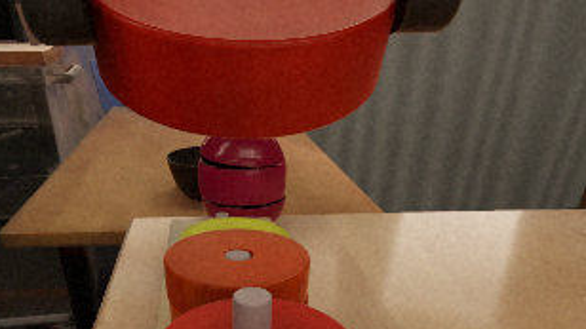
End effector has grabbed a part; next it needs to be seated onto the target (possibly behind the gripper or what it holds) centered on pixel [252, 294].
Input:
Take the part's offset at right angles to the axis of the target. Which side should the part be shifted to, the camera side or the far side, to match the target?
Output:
The camera side, 1.8 mm.

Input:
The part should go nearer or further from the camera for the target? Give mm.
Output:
Nearer, 1.8 mm.

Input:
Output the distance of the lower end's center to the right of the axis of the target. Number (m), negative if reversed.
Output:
-0.0020

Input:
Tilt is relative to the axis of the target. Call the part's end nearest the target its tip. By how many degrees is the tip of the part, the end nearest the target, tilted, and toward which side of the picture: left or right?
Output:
2° to the left

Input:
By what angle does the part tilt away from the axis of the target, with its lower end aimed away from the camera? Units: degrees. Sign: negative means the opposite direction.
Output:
+22

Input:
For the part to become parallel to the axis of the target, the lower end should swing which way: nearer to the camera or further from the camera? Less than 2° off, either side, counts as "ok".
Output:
Nearer
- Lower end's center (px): [239, 60]
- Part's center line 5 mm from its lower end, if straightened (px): [239, 15]
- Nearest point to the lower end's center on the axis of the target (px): [254, 61]
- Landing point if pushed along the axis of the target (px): [240, 289]
